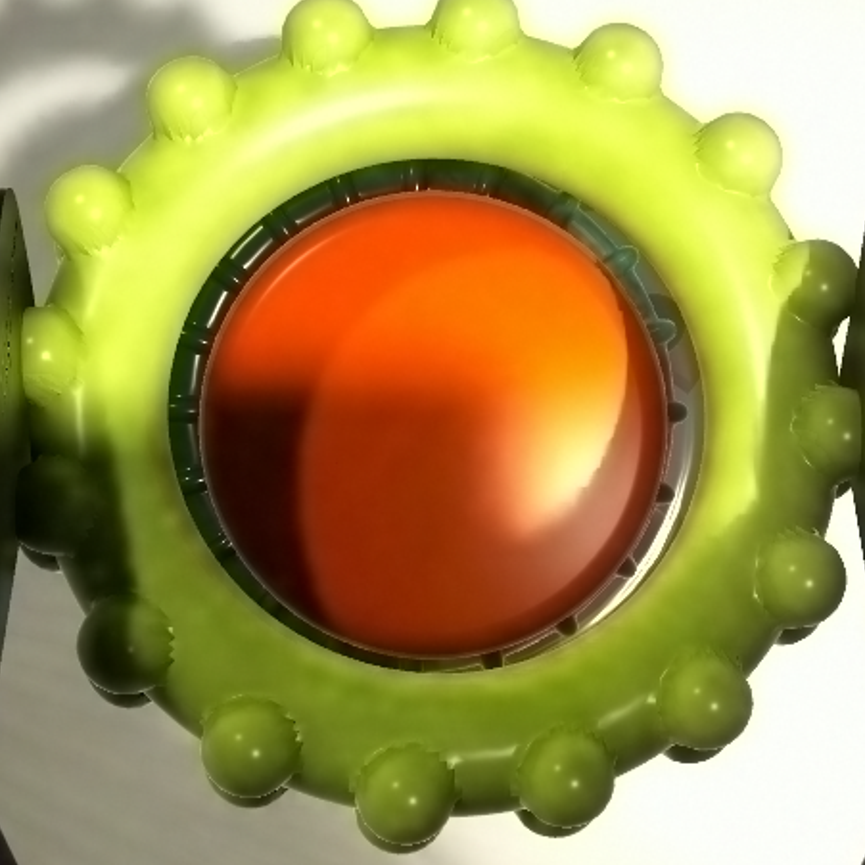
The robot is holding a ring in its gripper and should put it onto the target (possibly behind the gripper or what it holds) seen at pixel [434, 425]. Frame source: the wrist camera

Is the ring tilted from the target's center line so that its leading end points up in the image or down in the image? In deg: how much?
15 deg down
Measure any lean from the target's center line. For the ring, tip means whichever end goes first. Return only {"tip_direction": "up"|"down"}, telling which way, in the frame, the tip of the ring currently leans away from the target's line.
{"tip_direction": "down"}
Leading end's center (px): (436, 430)
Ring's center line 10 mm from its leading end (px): (439, 400)
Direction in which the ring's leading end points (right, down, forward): [-0.05, 0.26, 0.97]
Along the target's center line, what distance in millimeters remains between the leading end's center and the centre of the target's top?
Unclear from nearly end-on: about 4 to 25 mm. A side view would settle it.
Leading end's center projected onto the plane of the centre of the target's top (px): (435, 427)
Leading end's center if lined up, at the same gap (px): (435, 428)
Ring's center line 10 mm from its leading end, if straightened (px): (438, 433)
